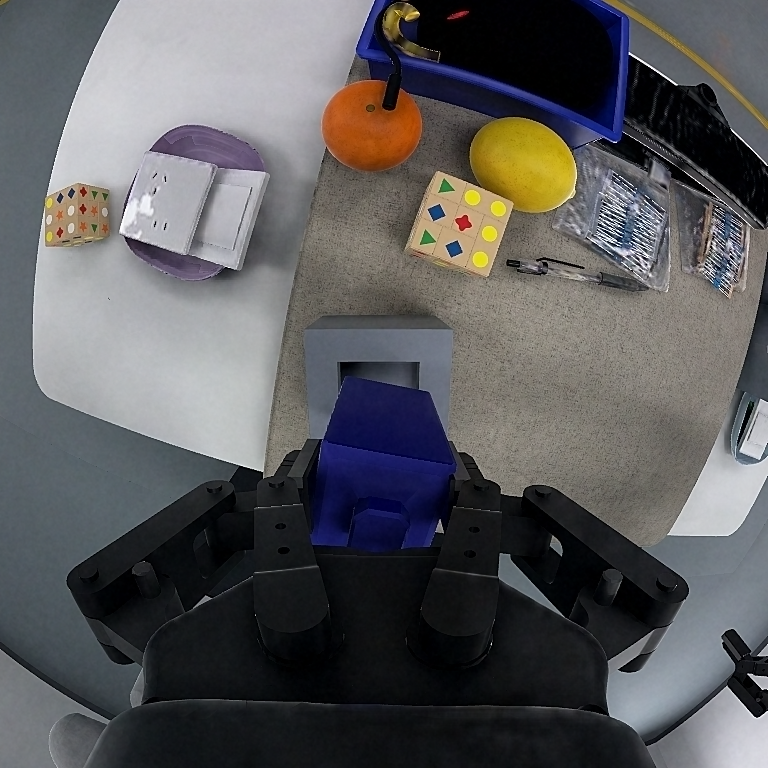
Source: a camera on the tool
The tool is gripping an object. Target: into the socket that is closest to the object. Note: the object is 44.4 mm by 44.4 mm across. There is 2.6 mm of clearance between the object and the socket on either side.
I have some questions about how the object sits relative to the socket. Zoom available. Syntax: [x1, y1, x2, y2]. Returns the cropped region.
[240, 290, 530, 580]
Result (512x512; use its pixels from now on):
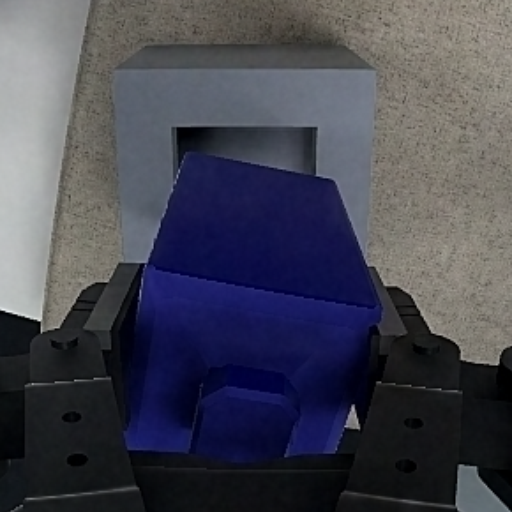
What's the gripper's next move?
Twist the object 12 degrees counterclockwise, as seen from its rear end. Then push it straight in.
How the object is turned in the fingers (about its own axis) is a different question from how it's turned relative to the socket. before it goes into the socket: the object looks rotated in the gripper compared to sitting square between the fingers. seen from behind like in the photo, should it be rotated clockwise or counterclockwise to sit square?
counterclockwise
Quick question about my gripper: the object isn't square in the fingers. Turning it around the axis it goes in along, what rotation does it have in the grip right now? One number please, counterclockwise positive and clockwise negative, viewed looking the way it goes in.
-11°
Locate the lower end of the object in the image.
(246, 234)
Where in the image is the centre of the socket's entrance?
(244, 195)
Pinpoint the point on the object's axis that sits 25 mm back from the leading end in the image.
(245, 270)
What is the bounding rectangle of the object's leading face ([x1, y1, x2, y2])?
[161, 149, 336, 311]
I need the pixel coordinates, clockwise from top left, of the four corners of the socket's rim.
(170, 125), (317, 125), (313, 260), (175, 260)
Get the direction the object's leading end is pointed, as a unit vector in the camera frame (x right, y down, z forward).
[0.00, -0.29, 0.96]
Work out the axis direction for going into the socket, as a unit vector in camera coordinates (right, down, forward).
[-0.01, -0.29, 0.96]
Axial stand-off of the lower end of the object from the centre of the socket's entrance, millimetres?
34.6 mm
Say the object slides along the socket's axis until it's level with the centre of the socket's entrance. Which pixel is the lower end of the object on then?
(246, 196)
